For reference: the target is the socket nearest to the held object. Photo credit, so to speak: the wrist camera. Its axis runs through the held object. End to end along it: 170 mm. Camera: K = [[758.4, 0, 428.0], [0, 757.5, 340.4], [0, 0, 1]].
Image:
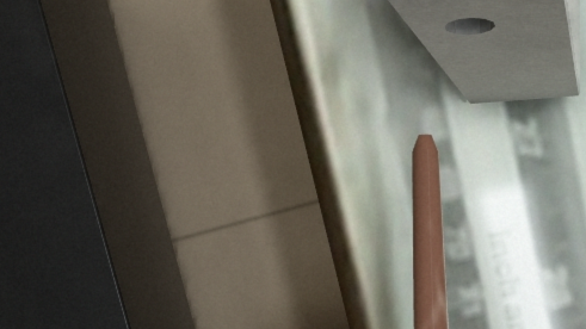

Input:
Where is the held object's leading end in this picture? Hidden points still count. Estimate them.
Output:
(424, 134)
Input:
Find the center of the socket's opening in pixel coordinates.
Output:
(469, 26)
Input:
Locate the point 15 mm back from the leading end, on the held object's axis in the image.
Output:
(428, 261)
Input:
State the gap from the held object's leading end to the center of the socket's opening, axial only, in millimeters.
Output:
12.0
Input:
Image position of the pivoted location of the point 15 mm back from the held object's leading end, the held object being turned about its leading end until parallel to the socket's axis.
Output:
(427, 262)
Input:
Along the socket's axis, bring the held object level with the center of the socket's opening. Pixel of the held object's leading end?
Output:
(422, 30)
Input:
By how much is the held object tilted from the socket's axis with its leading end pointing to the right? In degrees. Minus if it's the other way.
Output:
-0.4
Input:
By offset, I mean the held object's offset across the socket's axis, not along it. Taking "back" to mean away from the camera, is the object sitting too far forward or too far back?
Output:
too far back
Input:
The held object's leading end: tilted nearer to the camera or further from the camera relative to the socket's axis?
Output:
nearer
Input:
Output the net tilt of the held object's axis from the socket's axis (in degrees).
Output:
4.9
